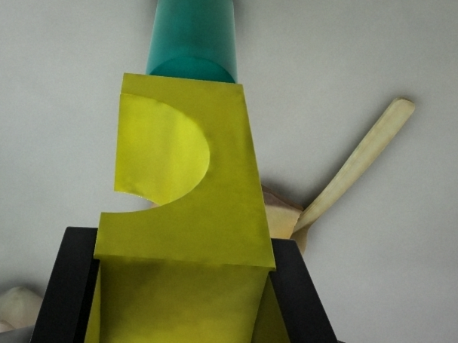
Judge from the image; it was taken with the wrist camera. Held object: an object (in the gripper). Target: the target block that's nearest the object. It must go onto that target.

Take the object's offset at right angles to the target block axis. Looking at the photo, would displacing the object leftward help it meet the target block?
No

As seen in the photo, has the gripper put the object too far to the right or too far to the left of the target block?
It has put it too far to the left.

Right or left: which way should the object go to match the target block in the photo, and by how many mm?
Right, 3.0 mm

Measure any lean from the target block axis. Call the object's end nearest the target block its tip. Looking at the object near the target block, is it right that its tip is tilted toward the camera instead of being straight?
No

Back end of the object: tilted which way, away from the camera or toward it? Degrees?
Toward the camera, 3°

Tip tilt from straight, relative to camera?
3° away from the camera.

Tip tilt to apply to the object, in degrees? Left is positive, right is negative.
-2°

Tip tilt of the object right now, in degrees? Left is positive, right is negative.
+2°

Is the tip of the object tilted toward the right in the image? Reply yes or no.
no

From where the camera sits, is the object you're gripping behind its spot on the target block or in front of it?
In front

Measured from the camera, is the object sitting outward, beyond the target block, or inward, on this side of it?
Inward
